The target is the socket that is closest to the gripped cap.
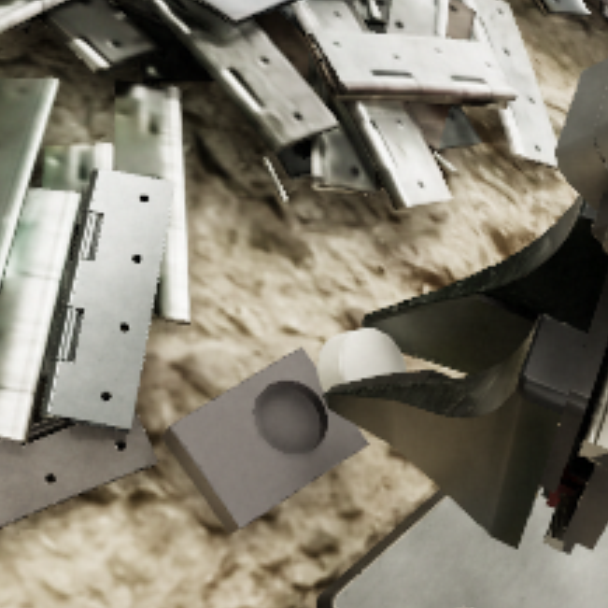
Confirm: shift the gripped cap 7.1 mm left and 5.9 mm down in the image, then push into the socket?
Not yet. Swing the gripped cap's back end 14 deg left and 7 deg up in the image, pivoting on its leading end. Then make that move, and push it straight in.
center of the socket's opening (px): (291, 416)
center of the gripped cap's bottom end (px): (350, 373)
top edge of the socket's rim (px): (290, 380)
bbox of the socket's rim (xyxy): [253, 380, 328, 454]
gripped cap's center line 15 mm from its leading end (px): (375, 368)
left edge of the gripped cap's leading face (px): (316, 366)
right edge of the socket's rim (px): (328, 420)
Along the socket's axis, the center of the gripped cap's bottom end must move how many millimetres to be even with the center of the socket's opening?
Unclear from this far: probably 24 to 60 mm. A closer look would settle it.
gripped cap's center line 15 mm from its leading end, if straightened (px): (366, 361)
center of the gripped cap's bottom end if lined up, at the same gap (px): (332, 385)
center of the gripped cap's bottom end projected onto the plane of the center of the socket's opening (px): (306, 405)
